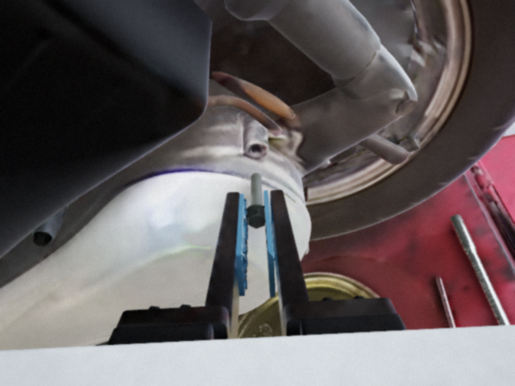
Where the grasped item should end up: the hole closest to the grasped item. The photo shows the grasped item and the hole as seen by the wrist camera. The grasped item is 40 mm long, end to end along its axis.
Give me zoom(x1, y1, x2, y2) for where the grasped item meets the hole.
zoom(200, 120, 320, 240)
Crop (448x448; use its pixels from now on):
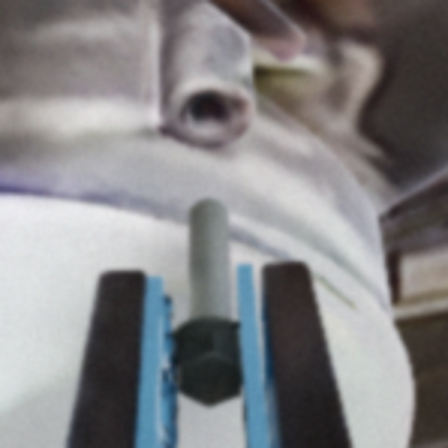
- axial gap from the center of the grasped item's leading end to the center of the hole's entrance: 17.9 mm
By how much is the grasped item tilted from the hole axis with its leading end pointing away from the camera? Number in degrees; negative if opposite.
14.2
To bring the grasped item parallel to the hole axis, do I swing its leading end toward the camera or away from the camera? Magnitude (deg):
14.2° toward
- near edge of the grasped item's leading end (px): [208, 196]
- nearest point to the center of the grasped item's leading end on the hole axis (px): [209, 198]
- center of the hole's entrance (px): [207, 116]
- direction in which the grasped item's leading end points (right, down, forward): [-0.01, -0.57, 0.82]
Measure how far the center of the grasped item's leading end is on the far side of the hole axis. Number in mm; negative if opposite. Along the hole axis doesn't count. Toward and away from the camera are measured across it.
3.1
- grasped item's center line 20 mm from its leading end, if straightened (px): [212, 317]
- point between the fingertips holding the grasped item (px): [207, 336]
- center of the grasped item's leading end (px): [208, 213]
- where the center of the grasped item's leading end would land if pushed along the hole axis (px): [206, 130]
